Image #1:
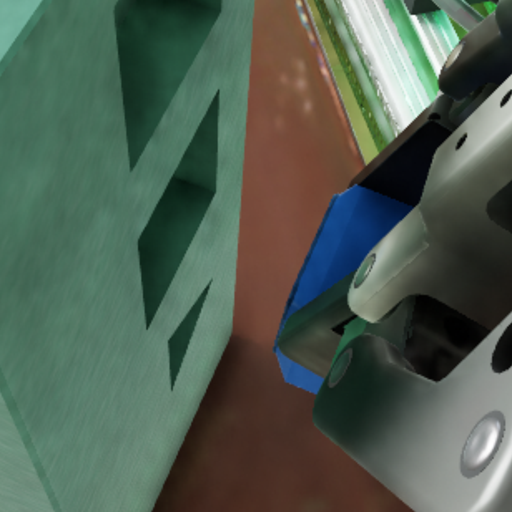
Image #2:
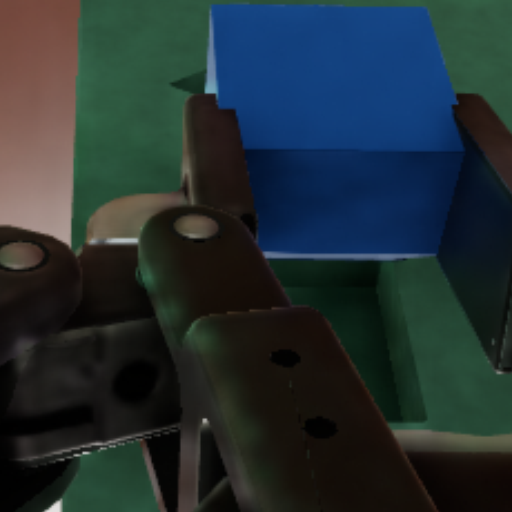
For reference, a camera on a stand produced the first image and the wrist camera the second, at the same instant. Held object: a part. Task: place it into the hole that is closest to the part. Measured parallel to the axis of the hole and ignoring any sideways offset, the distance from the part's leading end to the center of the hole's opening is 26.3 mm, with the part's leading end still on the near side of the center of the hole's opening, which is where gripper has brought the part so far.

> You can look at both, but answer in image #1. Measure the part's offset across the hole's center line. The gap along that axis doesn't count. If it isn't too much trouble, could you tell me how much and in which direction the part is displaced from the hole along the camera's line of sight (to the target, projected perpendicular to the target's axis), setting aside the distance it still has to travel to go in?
3 mm away from the camera
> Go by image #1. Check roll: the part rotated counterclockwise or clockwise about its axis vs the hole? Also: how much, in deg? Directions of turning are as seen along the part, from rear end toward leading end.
clockwise, 1°
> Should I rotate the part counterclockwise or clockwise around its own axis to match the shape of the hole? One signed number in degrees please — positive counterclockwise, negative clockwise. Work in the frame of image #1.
1
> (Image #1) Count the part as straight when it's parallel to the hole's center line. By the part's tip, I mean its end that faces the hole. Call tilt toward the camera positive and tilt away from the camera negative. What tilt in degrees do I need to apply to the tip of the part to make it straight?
-2°
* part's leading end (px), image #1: (302, 273)
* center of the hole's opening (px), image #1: (181, 213)
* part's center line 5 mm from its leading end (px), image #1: (326, 282)
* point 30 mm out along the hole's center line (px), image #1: (324, 265)
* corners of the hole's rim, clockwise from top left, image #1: (219, 87), (216, 192), (146, 331), (137, 241)
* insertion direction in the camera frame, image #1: [-0.93, -0.34, 0.10]
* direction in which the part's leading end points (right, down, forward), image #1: [-0.92, -0.38, 0.06]
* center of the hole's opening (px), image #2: (292, 322)
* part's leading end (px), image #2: (314, 196)
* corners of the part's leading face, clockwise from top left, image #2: (217, 134), (391, 136), (422, 266), (226, 263)
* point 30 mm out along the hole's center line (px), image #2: (310, 197)
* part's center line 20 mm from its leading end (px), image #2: (329, 93)
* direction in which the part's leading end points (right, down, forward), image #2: [-0.01, 0.78, 0.62]
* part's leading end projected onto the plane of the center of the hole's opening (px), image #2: (297, 304)
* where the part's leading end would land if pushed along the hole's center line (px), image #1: (179, 228)
